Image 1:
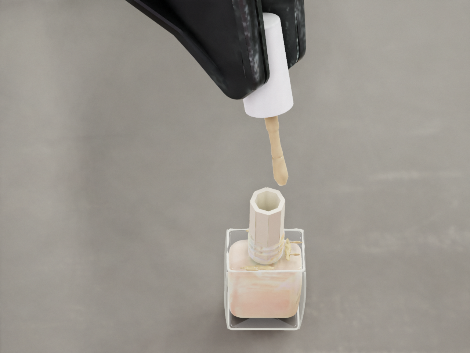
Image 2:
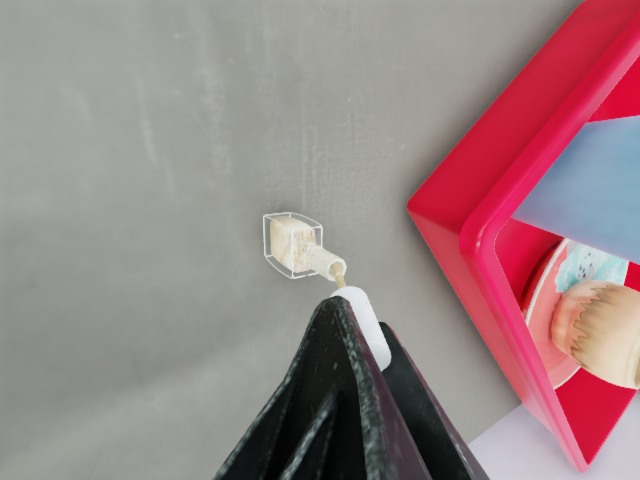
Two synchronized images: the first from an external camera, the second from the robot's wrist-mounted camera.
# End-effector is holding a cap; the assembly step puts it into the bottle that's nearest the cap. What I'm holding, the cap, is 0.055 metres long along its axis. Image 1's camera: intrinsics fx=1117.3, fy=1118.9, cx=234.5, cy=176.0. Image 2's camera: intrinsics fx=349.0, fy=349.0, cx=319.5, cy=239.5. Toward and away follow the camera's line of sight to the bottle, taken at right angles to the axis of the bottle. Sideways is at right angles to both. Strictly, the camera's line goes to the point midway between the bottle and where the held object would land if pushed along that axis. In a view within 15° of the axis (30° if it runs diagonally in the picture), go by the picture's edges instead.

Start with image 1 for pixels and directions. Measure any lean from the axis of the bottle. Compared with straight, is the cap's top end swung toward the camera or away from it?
The top end is swung away from the camera.
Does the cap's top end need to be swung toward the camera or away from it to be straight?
The top end needs to be swung toward the camera.
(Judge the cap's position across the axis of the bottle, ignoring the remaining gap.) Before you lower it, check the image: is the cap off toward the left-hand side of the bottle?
No
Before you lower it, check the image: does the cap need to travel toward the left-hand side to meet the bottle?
Yes
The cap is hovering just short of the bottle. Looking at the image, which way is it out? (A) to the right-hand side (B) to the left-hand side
A
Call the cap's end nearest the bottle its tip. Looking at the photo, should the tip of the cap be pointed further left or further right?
It should be pointed further left.
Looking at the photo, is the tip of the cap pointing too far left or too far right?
It's pointing too far right.
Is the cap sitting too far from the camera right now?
Yes
